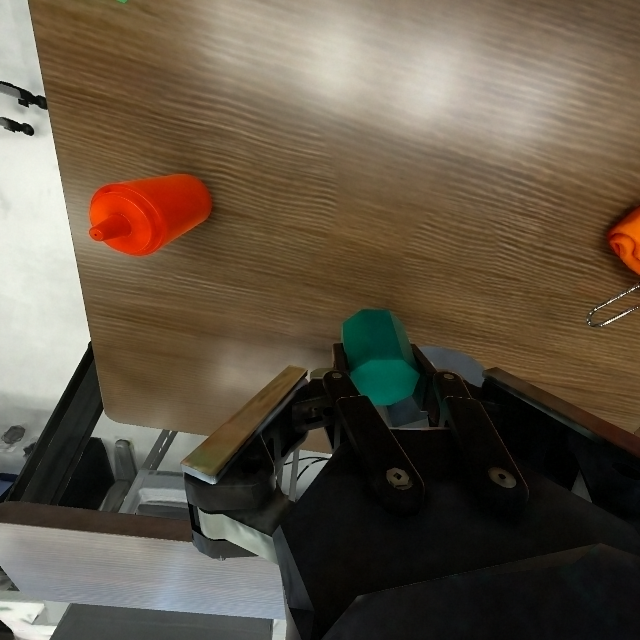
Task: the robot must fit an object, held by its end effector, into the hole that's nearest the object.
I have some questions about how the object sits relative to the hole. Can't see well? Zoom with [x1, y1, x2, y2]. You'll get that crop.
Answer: [330, 280, 500, 450]
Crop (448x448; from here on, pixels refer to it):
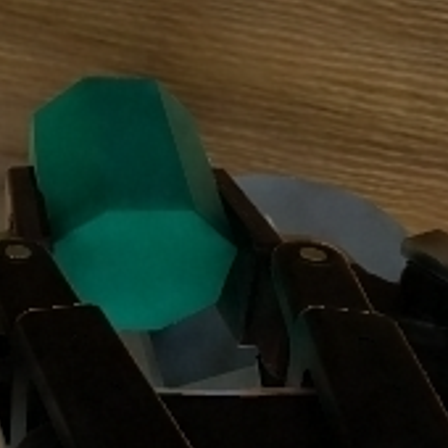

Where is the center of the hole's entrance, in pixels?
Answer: [217, 295]

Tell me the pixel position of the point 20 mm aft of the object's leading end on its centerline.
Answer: [117, 197]

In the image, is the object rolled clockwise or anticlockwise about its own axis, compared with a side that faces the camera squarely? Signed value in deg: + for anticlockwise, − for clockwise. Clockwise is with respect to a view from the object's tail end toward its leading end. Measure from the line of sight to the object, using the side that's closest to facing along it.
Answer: -28

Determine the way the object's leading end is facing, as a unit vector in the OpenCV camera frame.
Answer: [0.70, 0.56, 0.45]

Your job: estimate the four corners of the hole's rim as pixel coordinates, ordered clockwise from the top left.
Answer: [120, 262], [268, 214], [344, 339], [155, 393]

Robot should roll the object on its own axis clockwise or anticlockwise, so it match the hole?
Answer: anticlockwise

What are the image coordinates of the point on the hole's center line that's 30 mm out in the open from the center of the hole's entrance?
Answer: [183, 200]

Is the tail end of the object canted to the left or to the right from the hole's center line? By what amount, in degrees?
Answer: 21 deg left

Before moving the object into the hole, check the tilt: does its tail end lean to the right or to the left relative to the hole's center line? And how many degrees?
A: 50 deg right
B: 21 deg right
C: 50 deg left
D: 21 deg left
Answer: D

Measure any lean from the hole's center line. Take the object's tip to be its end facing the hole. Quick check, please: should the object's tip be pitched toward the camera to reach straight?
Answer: Yes

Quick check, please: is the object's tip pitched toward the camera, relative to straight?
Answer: No

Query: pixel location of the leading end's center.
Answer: [170, 241]

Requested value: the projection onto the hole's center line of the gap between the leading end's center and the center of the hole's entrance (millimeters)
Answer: 19.7

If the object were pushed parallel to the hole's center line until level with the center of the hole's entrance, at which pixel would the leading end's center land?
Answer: [193, 301]
